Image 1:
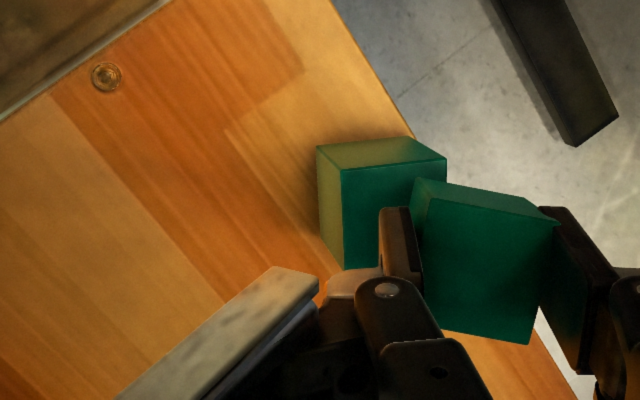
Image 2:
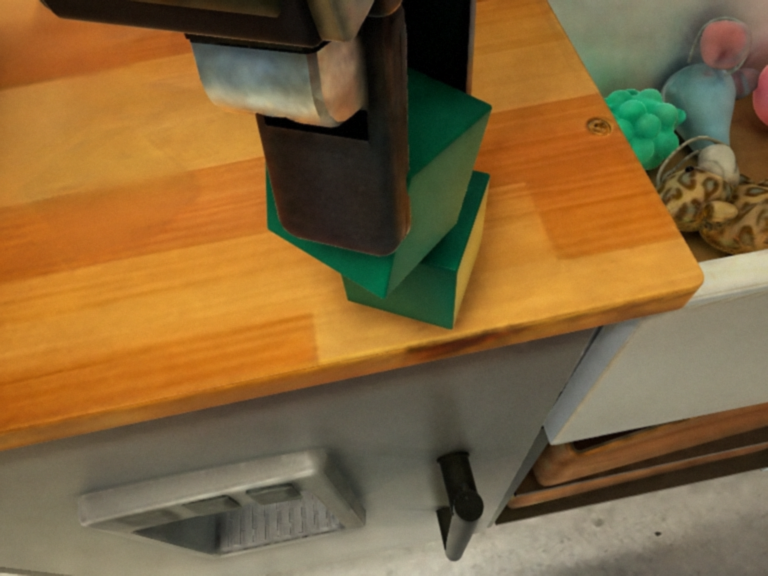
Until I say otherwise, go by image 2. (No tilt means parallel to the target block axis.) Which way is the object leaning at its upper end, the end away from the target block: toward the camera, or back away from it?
Back away from it

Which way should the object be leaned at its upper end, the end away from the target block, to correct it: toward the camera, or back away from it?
Toward the camera

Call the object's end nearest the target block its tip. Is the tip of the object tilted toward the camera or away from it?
toward

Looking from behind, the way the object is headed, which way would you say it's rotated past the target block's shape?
Clockwise.

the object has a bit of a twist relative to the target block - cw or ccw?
cw

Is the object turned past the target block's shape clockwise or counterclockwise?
clockwise

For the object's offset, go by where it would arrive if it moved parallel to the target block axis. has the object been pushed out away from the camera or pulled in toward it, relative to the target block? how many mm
pulled in toward the camera, 10.6 mm

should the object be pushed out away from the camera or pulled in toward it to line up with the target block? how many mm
pushed out away from the camera, 10.6 mm

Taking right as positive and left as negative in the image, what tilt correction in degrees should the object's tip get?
12°

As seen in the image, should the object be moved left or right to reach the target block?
Right

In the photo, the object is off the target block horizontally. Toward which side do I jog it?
The right side

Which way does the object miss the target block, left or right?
left
